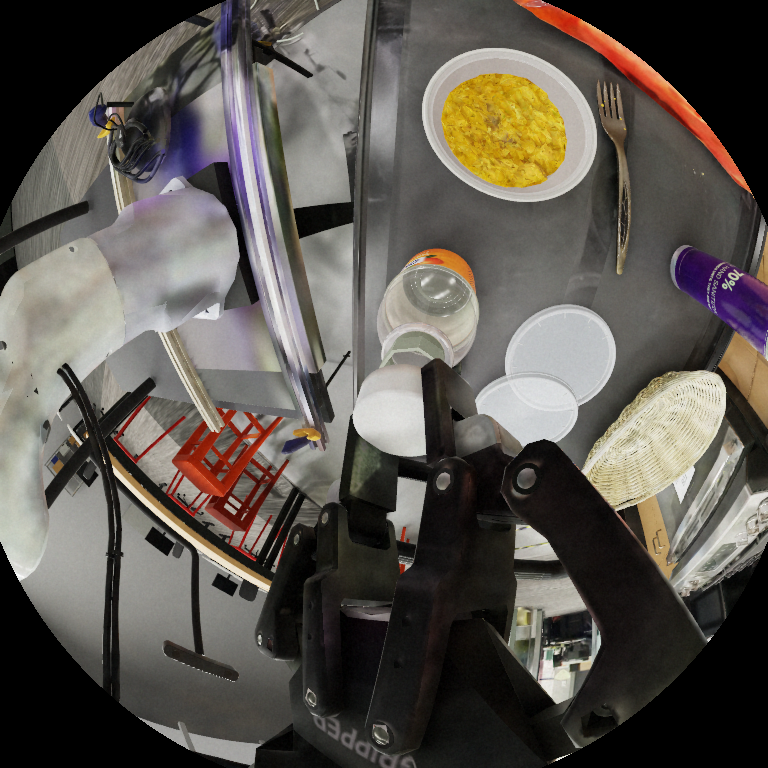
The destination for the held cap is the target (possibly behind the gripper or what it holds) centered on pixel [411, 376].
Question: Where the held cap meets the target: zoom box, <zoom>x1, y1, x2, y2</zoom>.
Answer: <zoom>320, 290, 490, 460</zoom>
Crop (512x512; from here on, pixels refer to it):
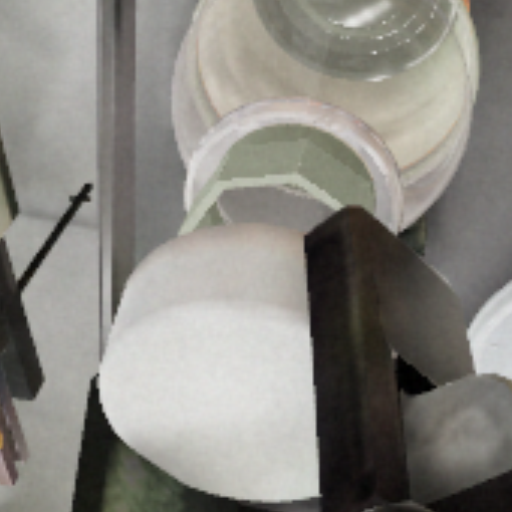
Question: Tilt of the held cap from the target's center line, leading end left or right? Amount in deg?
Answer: 4° left
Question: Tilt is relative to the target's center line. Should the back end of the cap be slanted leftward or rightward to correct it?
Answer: It should be slanted leftward.
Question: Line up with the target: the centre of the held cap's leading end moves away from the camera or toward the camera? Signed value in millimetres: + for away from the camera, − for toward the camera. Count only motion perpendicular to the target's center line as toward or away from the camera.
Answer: 3.2
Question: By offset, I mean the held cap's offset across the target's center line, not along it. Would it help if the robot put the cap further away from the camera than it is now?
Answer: Yes
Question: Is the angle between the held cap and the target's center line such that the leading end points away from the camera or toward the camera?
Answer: toward
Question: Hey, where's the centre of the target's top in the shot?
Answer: (276, 259)
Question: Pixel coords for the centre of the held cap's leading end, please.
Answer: (258, 333)
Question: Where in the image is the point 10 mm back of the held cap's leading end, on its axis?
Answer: (247, 393)
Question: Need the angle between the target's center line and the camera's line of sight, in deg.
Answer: 36
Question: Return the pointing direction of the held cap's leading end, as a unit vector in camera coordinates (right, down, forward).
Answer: [0.18, -0.65, 0.74]
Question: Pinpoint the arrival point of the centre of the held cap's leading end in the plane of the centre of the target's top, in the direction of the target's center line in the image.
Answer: (284, 242)
